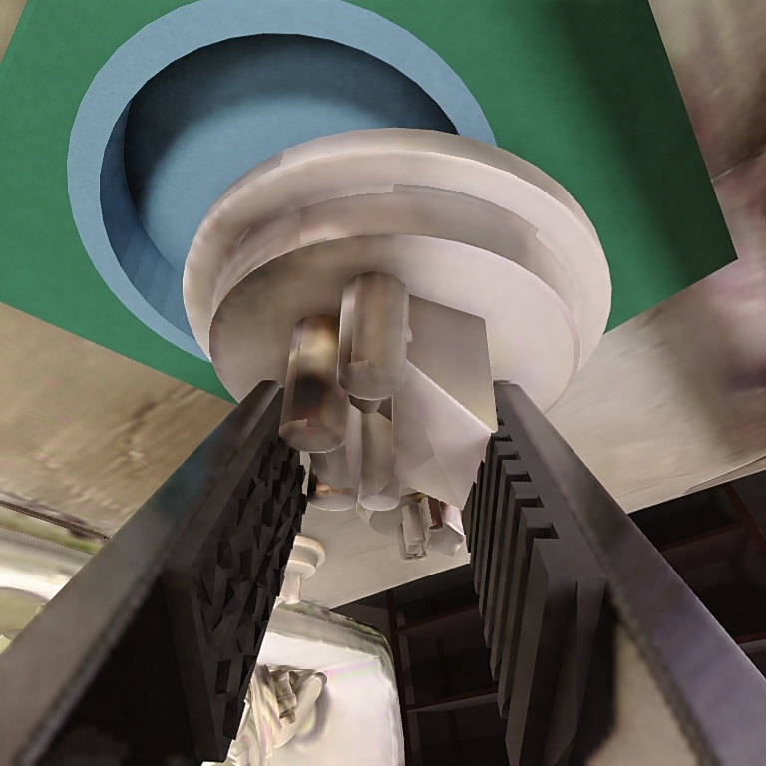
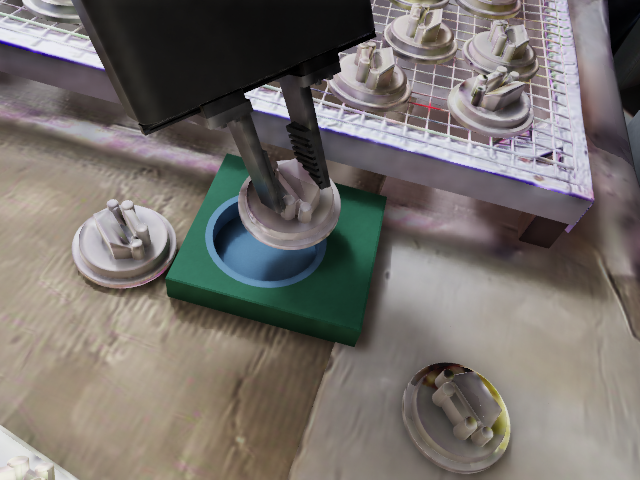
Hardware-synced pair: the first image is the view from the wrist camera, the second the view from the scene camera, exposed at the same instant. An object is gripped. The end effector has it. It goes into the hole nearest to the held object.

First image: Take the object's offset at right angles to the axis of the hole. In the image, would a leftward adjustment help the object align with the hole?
Yes
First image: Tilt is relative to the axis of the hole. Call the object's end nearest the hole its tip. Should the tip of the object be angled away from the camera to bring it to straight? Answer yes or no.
yes
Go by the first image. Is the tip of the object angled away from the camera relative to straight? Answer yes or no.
no
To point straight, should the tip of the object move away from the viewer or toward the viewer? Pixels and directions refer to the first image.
away
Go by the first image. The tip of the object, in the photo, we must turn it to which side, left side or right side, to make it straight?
left
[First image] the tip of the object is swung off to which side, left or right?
right
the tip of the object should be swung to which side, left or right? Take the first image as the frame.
left
